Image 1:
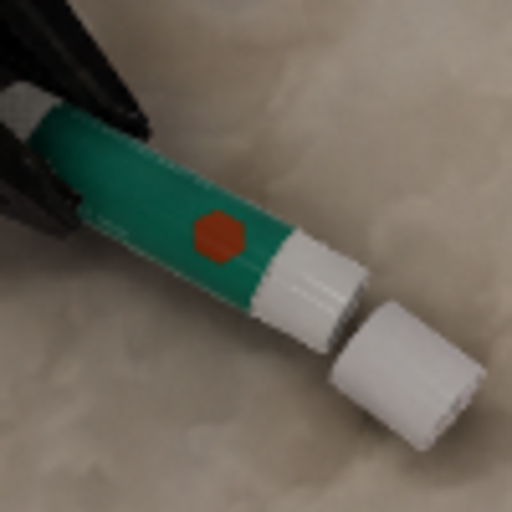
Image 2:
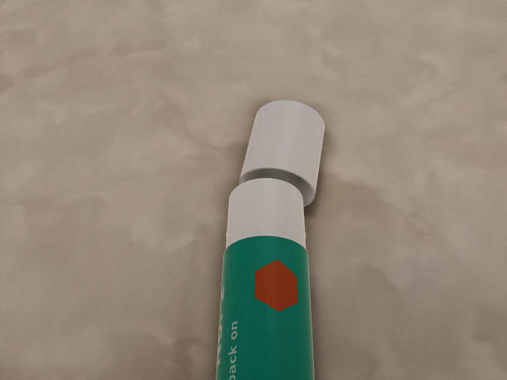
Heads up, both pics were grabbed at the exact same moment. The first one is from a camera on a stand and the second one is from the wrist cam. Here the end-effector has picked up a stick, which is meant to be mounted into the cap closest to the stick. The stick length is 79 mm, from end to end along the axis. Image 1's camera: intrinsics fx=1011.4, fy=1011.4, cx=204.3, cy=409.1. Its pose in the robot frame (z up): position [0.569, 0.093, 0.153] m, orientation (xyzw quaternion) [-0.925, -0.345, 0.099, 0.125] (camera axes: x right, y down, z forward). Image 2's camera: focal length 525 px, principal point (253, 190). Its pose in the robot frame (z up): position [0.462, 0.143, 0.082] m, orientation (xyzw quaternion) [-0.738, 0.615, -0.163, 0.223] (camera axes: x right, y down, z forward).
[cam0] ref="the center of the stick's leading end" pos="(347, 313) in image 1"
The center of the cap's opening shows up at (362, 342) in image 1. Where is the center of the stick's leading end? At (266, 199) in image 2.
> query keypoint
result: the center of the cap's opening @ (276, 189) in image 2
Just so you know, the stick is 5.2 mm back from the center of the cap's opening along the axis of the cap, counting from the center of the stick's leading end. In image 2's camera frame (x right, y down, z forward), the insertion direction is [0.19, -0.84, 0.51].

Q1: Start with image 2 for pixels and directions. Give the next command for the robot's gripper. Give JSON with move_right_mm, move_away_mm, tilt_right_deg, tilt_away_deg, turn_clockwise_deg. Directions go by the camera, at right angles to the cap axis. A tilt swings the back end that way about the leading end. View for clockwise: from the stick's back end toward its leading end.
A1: {"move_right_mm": 2.1, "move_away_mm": 2.9, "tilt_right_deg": -9, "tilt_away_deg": 6, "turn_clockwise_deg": 0}
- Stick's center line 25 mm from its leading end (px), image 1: (235, 250)
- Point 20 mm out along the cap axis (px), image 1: (282, 281)
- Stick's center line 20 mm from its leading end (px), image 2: (265, 274)
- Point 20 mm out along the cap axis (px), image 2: (262, 262)
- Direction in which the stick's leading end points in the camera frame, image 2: [0.02, -0.80, 0.60]
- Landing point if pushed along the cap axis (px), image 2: (269, 182)
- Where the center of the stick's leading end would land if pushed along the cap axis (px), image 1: (369, 329)
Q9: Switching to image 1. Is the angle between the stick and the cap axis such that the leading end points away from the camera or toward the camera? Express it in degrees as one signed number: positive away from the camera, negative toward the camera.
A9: 7.9
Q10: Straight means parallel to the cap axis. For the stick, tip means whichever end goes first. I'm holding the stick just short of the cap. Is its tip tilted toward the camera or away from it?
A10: Away from the camera.
